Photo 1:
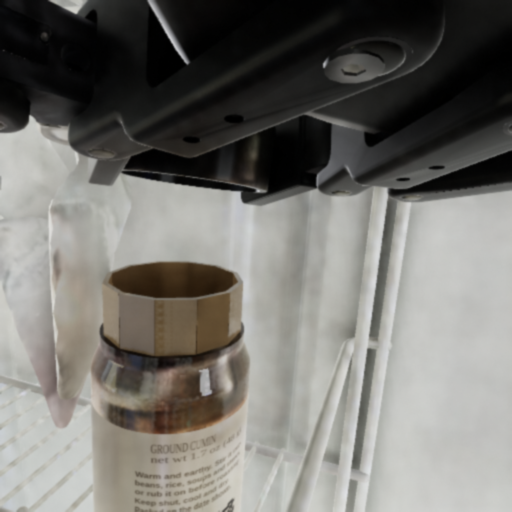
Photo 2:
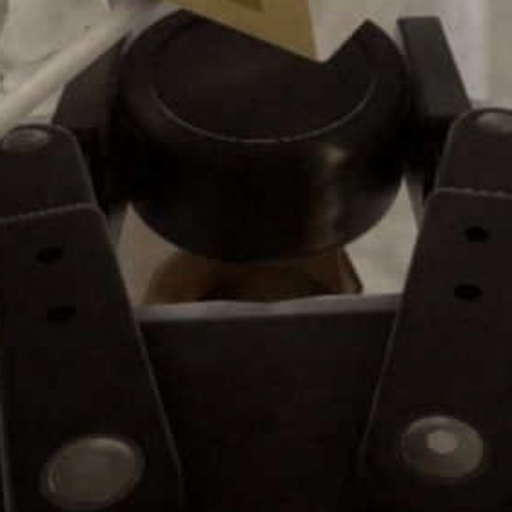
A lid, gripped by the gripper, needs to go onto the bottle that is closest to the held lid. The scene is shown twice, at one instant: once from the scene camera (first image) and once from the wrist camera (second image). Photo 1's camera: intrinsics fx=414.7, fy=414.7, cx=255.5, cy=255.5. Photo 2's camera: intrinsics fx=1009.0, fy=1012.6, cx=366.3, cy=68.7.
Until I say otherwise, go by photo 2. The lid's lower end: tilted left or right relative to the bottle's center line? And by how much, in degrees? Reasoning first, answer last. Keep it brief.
Lower end at (264, 162)
10 mm back along its center line: (263, 113)
If it were straight, that would be at (255, 118)
The difference has a component of 8.9 px right
At about 6.58 px/mm, that's 8.9 / 6.58 = 1.4 mm
Its top leans asin(1.4 / 10) = 8° that way, so its lower end points left
=> left, 8°
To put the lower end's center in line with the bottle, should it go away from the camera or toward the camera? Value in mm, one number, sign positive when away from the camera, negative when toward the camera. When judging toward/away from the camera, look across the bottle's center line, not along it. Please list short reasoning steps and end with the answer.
Photo 2: lower end at (264, 162), bottle at (250, 302)
Photo 1: lower end at (191, 182), bottle at (174, 277)
Let g be the gap along the axis, d the offset away from photo 2's camera, and s the offset to the right in photo 2
s ≈ 7.5 mm
In photo 2 it looks 20.2 mm out along the axis: 0.6 g + 0.8 d - 0.03 s = 20.2
In photo 1 it looks 27.4 mm out along the axis: 0.96 g + 0.27 d + 0.12 s = 27.4
Solving: g = 25.9 mm, d = 6.1 mm
=> -6.1
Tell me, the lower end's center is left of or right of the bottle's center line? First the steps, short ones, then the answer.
Lower end at (264, 162), bottle at (250, 302)
Gap along the axis ≈ 26.1 mm
Pushed straight on, it lands at (285, 263)
Its miss has a component of 43.6 px right
Scale that way ≈ 5.82 px/mm
Offset = 43.6 / 5.82 = 7.5 mm
=> right
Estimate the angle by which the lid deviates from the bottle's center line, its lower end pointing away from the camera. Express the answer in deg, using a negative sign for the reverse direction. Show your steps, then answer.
If it were straight, the lid would be seen about 44° from end-on
It's seen about 49° from end-on
Its top leans 49 - 44 = 5° away from the camera, so its lower end points toward the camera
=> -5
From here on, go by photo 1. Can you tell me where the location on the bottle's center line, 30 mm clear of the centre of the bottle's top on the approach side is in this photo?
(176, 168)
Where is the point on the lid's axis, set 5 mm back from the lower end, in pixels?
(193, 164)
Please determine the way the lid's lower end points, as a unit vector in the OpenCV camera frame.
[-0.13, 0.99, 0.09]
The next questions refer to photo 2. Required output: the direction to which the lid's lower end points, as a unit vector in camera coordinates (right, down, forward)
[-0.04, 0.81, 0.58]
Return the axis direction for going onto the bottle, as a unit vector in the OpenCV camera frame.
[0.08, 0.74, 0.67]
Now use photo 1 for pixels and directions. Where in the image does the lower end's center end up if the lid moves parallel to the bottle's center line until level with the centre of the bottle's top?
(189, 268)
